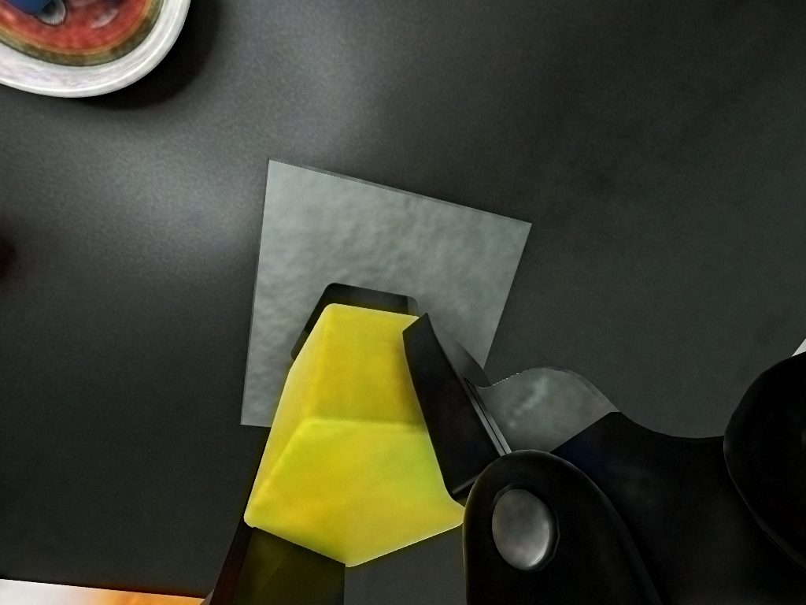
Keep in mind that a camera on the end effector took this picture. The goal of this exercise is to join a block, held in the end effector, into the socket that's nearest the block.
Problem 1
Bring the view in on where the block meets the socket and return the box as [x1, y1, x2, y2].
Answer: [140, 150, 510, 520]
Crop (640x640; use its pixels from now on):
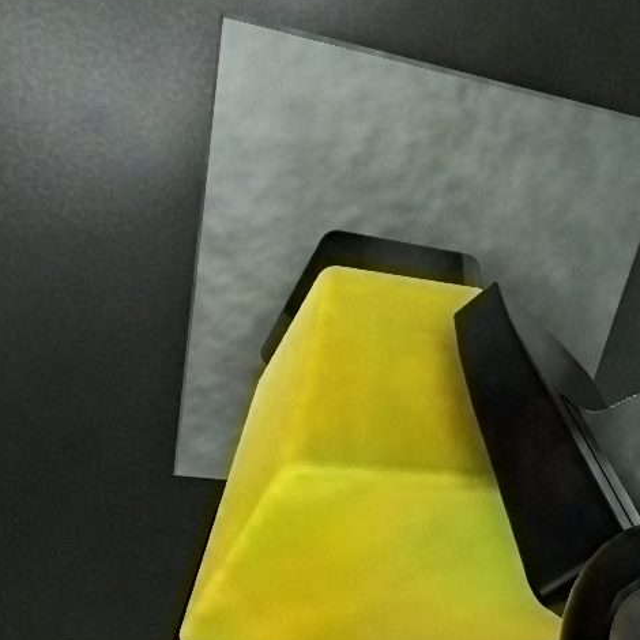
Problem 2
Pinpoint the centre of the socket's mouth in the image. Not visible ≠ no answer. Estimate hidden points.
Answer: (385, 338)
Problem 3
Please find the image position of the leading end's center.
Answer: (388, 368)
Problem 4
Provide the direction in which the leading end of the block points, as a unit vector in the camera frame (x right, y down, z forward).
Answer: [-0.13, -0.43, 0.89]
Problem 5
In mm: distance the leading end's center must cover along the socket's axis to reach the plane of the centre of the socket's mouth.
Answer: 12.2 mm
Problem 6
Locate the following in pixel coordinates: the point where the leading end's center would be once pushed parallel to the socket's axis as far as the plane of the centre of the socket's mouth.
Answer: (386, 336)
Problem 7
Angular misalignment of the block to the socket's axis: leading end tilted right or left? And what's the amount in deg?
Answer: right, 1 degree
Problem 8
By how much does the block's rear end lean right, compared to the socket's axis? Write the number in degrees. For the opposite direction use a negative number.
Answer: -1
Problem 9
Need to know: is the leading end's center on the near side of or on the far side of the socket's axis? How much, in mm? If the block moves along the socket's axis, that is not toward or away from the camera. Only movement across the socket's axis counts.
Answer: near side, 0.3 mm
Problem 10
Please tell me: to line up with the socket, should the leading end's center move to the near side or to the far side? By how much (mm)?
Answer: far side, 0.3 mm
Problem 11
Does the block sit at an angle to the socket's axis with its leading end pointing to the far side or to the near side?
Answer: near side
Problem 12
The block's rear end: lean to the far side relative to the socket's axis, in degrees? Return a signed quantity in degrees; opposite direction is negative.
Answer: +8
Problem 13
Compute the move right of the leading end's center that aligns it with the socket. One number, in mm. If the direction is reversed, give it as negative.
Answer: -0.3
